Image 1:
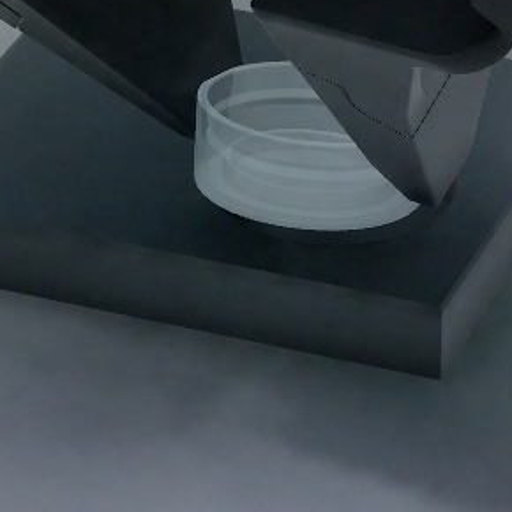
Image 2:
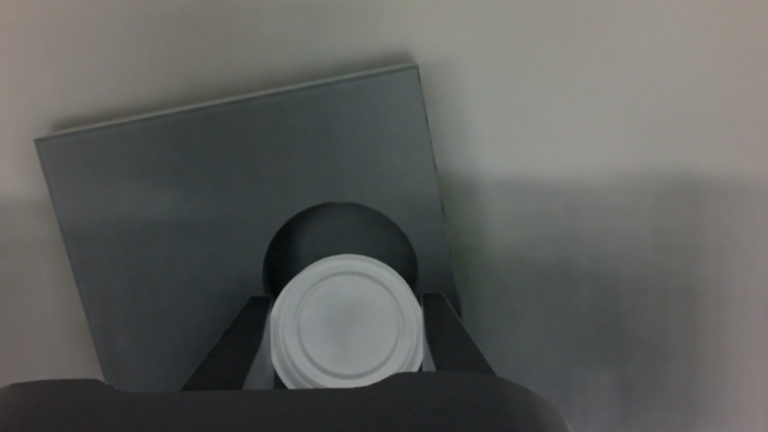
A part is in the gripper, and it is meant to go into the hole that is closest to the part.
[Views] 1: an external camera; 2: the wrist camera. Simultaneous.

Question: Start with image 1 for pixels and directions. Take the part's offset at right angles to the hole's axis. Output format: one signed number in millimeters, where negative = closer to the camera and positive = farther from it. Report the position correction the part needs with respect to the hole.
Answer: 8.6
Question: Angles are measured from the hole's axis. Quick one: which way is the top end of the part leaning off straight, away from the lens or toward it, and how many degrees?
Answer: Away from the lens, 9°
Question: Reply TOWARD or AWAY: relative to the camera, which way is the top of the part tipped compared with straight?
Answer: AWAY
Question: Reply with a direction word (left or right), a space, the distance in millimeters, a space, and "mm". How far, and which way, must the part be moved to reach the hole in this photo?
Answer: right 3.2 mm
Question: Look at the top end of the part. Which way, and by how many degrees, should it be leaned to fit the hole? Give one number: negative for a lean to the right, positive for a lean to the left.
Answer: +4°
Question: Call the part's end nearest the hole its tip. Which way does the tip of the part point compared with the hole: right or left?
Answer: Left
